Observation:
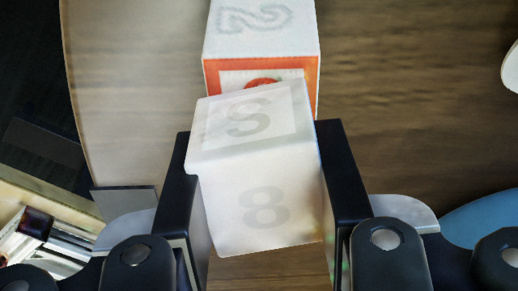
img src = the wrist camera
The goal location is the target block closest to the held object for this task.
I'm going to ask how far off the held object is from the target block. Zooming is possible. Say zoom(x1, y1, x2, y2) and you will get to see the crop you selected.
zoom(120, 21, 390, 291)
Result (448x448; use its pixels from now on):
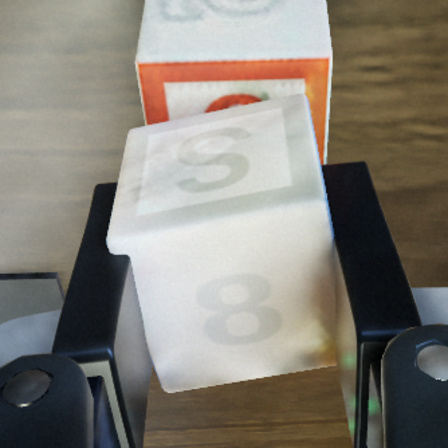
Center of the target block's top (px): (237, 133)
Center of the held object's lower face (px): (235, 185)
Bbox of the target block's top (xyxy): [132, 54, 334, 199]
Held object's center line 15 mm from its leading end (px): (236, 238)
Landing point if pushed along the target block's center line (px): (235, 166)

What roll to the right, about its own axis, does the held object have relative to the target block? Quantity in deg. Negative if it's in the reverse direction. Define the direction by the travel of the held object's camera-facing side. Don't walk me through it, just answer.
-10

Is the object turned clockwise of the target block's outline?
No.

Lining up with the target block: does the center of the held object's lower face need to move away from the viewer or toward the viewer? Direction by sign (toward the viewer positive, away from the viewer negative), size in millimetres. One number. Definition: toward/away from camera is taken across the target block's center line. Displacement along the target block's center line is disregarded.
7.6

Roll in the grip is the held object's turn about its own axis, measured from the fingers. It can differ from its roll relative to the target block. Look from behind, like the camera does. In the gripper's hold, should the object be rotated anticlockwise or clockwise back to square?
It should be rotated clockwise by 8 degrees.

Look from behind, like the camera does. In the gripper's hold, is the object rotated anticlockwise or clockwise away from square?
It's rotated anticlockwise by 8 degrees.

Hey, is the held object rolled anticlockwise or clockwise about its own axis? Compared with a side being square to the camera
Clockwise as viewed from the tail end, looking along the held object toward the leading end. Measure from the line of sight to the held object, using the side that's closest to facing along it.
Anticlockwise

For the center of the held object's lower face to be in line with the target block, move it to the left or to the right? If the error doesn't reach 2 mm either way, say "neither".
neither

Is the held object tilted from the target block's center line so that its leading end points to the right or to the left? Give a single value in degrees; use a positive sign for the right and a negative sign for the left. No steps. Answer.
0

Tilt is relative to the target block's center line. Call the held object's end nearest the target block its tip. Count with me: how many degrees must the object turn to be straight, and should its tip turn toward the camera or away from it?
14 degrees, toward the camera.

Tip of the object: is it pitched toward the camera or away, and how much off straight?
Away, 14°
